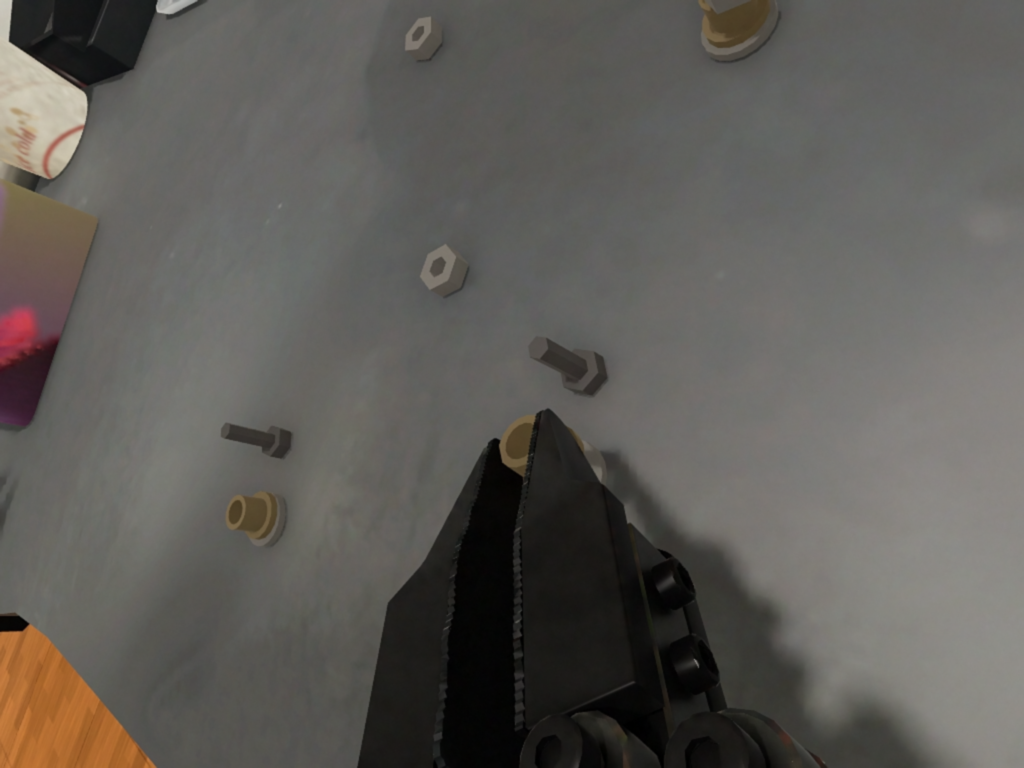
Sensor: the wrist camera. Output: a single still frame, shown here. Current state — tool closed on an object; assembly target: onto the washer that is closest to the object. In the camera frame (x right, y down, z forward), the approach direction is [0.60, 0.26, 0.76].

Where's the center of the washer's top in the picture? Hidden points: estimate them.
[568, 476]
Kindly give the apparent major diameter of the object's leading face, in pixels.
77
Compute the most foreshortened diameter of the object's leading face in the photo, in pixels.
55
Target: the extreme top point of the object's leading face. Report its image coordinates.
[568, 428]
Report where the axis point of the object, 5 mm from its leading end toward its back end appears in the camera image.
[535, 450]
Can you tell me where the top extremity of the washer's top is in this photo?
[579, 438]
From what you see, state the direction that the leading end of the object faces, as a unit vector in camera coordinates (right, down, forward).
[0.61, 0.49, 0.62]
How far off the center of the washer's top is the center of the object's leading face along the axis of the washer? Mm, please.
17 mm
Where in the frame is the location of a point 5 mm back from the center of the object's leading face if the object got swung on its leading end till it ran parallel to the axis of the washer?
[535, 457]
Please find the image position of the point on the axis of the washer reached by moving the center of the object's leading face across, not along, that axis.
[518, 461]
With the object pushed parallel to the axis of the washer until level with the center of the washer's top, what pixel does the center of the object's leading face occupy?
[599, 477]
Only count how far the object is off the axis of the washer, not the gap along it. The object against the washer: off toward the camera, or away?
toward the camera
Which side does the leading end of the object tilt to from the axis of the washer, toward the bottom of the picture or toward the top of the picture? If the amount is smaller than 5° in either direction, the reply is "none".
down
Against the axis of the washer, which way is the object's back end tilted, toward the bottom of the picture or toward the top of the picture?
up
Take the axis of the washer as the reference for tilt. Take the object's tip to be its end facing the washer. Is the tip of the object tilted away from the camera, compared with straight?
No
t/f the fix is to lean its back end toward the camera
true
